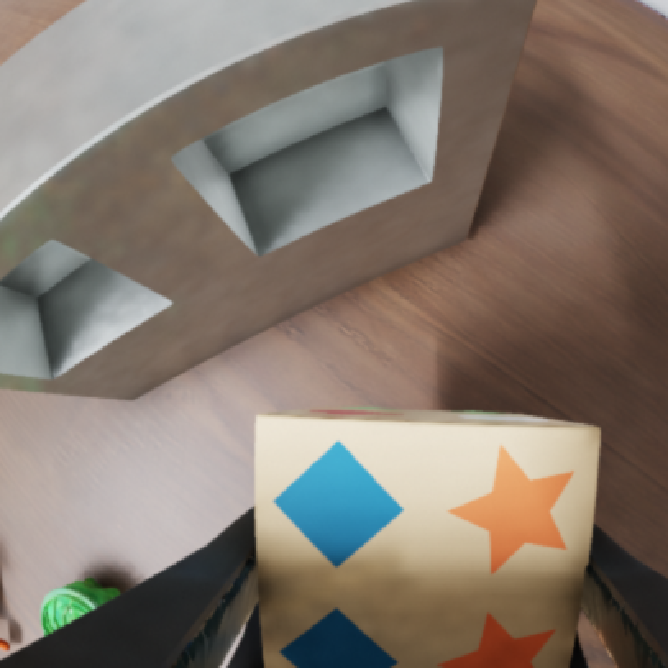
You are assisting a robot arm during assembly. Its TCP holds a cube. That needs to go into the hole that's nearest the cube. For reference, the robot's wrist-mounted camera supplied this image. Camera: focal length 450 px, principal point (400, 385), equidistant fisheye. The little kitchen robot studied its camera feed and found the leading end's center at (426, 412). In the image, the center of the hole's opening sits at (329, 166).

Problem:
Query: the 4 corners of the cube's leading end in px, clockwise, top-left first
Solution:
(254, 411), (322, 404), (521, 412), (603, 424)
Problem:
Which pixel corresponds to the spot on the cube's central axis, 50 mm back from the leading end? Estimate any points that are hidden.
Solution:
(414, 647)
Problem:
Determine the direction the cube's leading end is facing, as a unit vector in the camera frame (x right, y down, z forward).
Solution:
[0.04, -1.00, 0.02]
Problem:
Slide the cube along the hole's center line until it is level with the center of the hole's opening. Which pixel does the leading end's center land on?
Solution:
(317, 178)
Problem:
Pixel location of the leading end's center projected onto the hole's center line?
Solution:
(442, 404)
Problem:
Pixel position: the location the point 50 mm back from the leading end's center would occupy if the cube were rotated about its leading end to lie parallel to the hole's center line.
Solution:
(524, 630)
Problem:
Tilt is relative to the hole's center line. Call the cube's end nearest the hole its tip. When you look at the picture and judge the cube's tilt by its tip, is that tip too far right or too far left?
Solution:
The tip is too far right.
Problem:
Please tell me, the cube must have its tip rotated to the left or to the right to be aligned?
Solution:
To the left.
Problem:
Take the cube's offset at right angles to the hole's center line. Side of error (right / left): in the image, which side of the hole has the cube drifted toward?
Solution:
Left
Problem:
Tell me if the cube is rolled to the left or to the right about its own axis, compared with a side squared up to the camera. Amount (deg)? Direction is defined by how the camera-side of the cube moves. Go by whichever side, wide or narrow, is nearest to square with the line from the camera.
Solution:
Right, 2 degrees
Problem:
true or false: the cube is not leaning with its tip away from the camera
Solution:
true
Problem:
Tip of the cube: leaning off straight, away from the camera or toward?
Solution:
Toward
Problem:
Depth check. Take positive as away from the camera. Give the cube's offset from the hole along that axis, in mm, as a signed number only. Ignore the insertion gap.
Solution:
+2.3
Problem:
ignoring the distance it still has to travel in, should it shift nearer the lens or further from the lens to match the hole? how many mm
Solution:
nearer the lens, 2.3 mm
